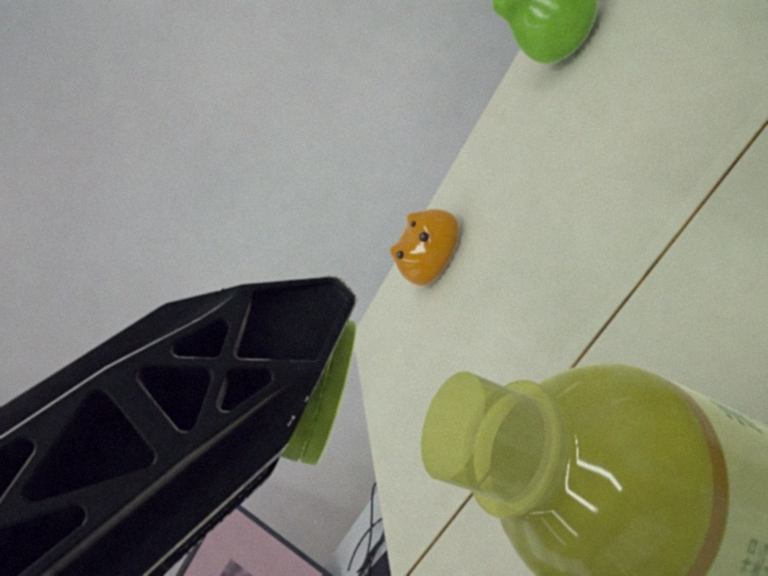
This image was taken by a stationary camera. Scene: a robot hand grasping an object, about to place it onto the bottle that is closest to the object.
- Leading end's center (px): x=336, y=391
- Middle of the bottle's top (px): x=450, y=423
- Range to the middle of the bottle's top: 11.5 cm
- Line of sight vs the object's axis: 84.7 deg
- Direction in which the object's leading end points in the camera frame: [0.95, 0.29, 0.13]

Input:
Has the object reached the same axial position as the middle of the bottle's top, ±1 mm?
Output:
No
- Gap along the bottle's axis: 27.1 mm
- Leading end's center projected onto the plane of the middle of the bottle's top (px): x=447, y=431

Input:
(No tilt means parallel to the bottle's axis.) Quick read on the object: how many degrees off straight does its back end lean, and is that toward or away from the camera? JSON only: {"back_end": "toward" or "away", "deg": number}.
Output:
{"back_end": "away", "deg": 12.1}

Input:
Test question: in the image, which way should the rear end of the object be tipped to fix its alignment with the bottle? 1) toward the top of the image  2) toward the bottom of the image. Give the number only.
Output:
1

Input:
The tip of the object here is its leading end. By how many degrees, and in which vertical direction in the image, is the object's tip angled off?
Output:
4.5° up
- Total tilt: 12.9 deg
